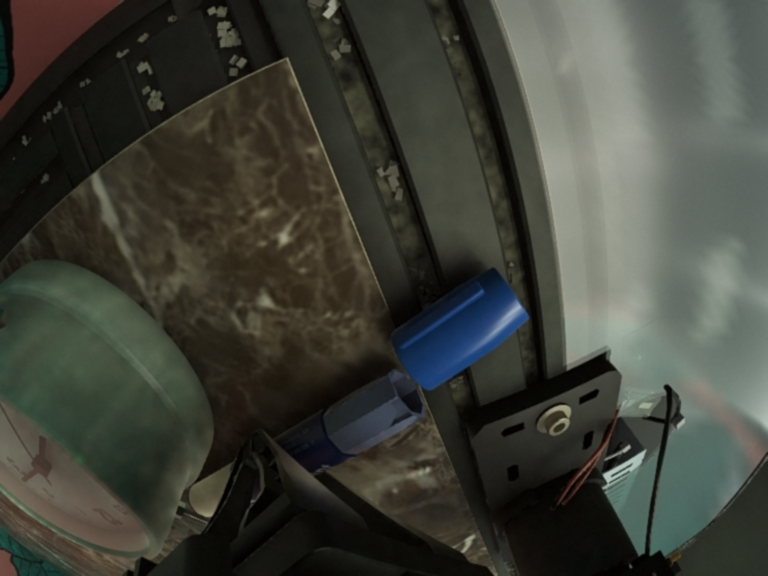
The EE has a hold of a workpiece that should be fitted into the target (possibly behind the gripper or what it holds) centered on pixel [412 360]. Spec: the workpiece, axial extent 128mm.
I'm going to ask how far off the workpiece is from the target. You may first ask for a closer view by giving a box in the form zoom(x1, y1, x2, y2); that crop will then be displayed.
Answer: zoom(260, 286, 550, 576)
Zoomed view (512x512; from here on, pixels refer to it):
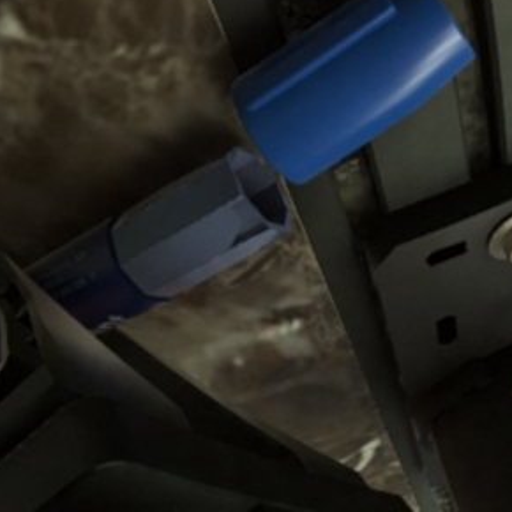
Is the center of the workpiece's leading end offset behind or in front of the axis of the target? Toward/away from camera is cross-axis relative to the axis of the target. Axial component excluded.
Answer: behind
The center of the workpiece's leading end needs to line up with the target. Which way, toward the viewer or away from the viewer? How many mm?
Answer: toward, 2 mm
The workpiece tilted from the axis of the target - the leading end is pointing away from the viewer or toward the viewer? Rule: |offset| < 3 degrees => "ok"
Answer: ok
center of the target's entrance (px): [268, 132]
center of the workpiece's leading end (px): [260, 187]
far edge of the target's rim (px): [282, 125]
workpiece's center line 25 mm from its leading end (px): [155, 249]
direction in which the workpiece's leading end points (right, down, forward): [0.77, -0.58, -0.26]
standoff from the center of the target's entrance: 7 mm
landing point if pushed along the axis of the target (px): [294, 166]
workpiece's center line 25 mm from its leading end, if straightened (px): [153, 250]
